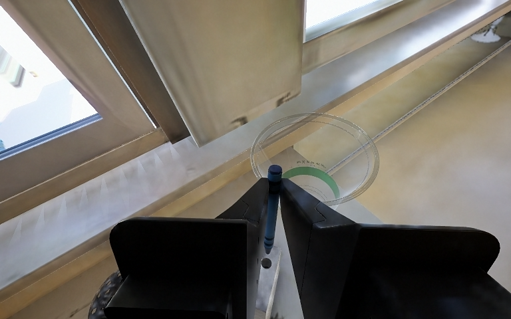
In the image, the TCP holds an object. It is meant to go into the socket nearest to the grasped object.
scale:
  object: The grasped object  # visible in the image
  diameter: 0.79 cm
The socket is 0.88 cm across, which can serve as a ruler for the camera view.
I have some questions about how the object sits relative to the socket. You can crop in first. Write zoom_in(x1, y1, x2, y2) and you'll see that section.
zoom_in(220, 190, 320, 290)
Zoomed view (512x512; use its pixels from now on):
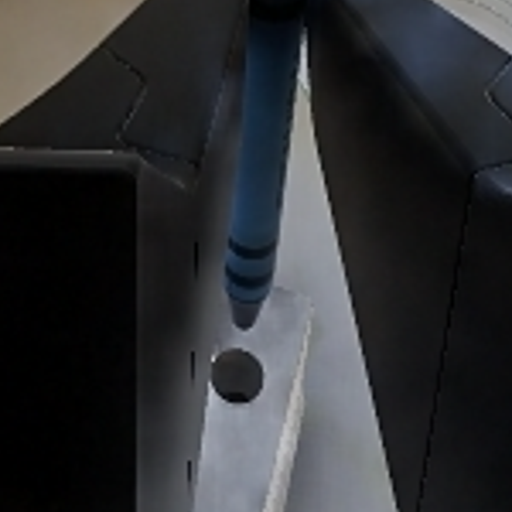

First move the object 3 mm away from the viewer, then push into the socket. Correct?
No. That move goes the wrong way. Shift the object 3 mm toward the viewer. Then slide it straight in.
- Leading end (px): (243, 320)
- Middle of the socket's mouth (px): (237, 375)
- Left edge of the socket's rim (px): (210, 371)
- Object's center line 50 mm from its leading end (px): (263, 108)
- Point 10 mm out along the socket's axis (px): (240, 341)
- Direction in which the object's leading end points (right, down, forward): [-0.01, 0.82, 0.57]
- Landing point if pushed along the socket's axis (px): (240, 360)
